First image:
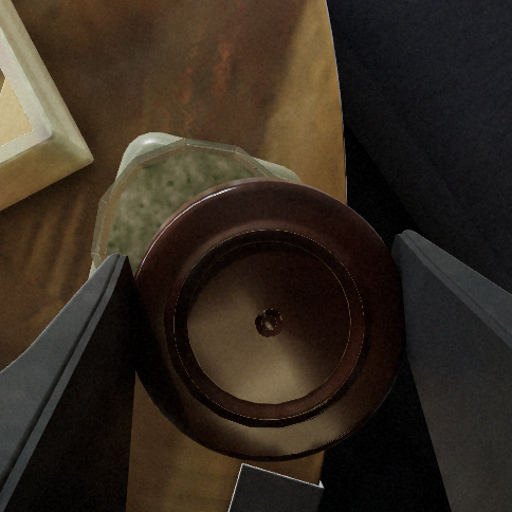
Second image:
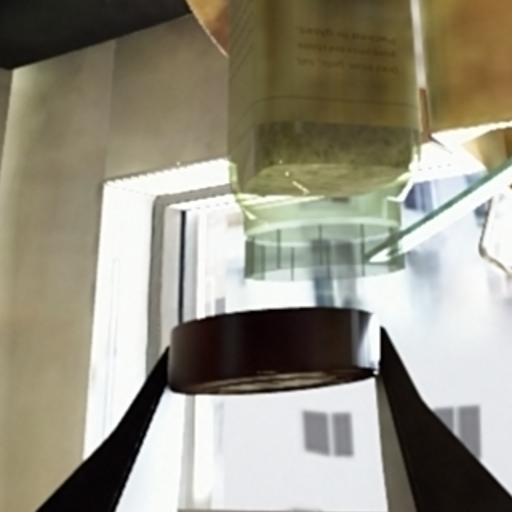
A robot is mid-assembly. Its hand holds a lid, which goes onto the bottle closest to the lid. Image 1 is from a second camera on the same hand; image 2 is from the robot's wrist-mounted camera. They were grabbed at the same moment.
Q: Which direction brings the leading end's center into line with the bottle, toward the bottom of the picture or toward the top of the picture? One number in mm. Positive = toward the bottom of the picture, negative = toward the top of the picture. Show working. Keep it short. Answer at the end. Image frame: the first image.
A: Leading end at [264, 307], bottle at [196, 241]
Gap along the axis ≈ 11.5 mm
Pushed straight on, it lands at [259, 302]
Its miss has a component of 60.9 px toward the bottom of the picture
Scale that way ≈ 5.42 px/mm
Offset = 60.9 / 5.42 = 11.2 mm
So: -11.2

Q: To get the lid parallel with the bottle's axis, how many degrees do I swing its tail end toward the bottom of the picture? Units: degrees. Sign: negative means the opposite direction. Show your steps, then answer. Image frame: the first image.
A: Leading end at [264, 307]
10 mm back along its center line: [267, 320]
If it were straight, that would be at [268, 313]
The difference has a component of 7.7 px toward the bottom of the picture
At about 6.41 px/mm, that's 7.7 / 6.41 = 1.2 mm
Its tail end leans asin(1.2 / 10) = 7° that way, so its leading end points toward the top of the picture
So: -7

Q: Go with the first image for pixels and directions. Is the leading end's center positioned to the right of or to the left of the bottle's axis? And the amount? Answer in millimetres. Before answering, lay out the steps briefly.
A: Leading end at [264, 307], bottle at [196, 241]
Gap along the axis ≈ 11.5 mm
Pushed straight on, it lands at [259, 302]
Its miss has a component of 64.0 px right
Scale that way ≈ 5.38 px/mm
Offset = 64.0 / 5.38 = 11.9 mm
So: 11.9 mm right
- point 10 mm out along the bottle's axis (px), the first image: [195, 241]
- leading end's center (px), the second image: [276, 325]
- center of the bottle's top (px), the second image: [325, 273]
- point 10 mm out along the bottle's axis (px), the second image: [326, 317]
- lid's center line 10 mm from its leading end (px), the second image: [277, 374]
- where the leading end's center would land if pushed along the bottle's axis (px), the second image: [275, 271]
